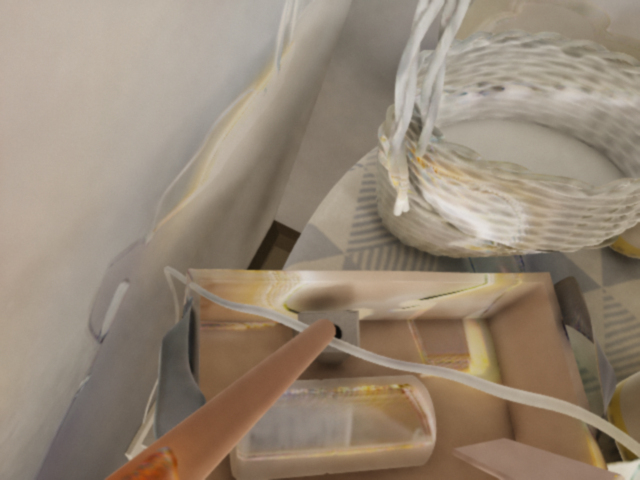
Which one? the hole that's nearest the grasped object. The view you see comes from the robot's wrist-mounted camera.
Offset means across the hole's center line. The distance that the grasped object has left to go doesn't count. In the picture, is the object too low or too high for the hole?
It's too high in the picture.
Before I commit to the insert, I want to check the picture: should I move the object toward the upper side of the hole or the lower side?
Move it toward the lower side in the picture.
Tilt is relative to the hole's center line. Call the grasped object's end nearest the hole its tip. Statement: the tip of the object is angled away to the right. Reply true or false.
true
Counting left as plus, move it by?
5.7 mm
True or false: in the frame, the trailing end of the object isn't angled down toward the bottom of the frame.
False
